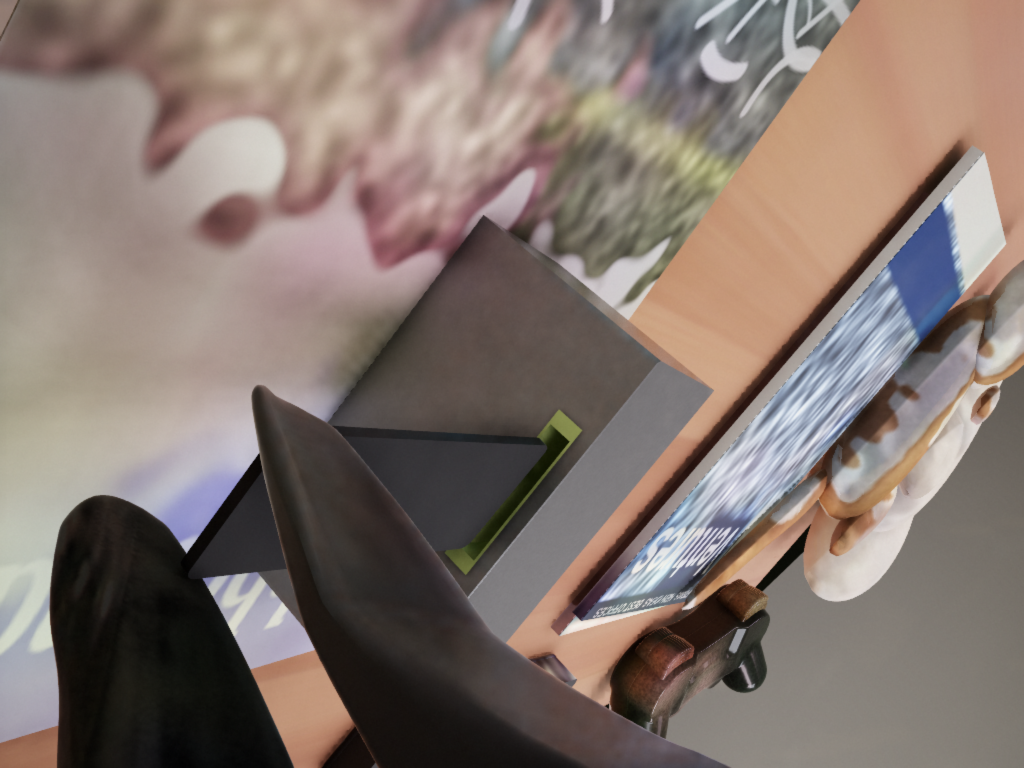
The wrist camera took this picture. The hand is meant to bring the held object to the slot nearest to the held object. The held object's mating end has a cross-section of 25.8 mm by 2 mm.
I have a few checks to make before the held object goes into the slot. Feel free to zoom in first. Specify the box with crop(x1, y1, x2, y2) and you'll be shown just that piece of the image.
crop(20, 188, 600, 768)
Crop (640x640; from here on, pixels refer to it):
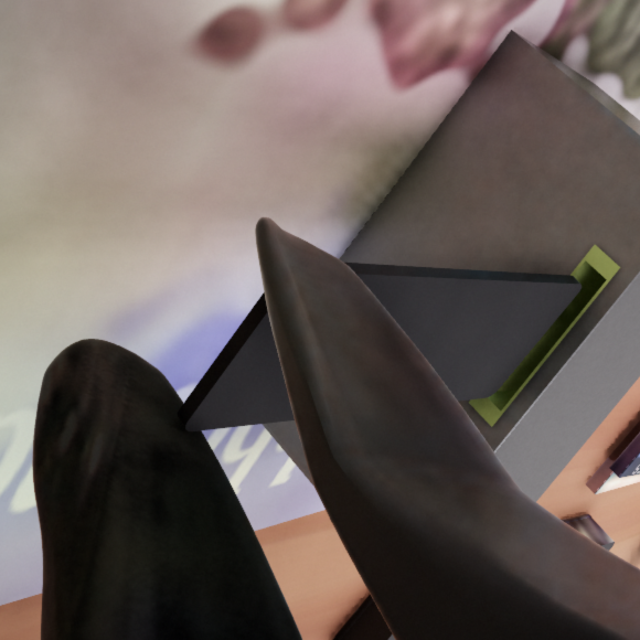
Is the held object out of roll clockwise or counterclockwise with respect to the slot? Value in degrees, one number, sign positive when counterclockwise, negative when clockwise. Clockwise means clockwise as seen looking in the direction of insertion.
-3
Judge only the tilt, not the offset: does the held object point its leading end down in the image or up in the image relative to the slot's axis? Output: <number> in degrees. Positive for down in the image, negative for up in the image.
-4
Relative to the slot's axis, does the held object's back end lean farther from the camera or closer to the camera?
Farther
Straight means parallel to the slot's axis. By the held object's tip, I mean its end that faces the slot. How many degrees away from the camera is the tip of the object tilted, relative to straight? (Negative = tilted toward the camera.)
-6°
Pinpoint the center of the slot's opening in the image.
(542, 336)
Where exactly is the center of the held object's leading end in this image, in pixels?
(535, 337)
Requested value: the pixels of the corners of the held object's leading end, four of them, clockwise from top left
(577, 276), (585, 284), (494, 396), (487, 387)
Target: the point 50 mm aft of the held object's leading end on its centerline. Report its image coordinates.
(331, 344)
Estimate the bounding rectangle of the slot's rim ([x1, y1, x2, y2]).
[481, 260, 606, 411]
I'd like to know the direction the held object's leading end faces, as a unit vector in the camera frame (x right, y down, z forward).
[0.51, 0.07, 0.86]
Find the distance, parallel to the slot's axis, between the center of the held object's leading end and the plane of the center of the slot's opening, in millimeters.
2.7 mm
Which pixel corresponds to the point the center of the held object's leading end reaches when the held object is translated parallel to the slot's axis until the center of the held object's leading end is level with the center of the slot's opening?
(542, 337)
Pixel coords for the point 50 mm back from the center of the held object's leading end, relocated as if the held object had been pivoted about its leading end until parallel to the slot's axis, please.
(367, 320)
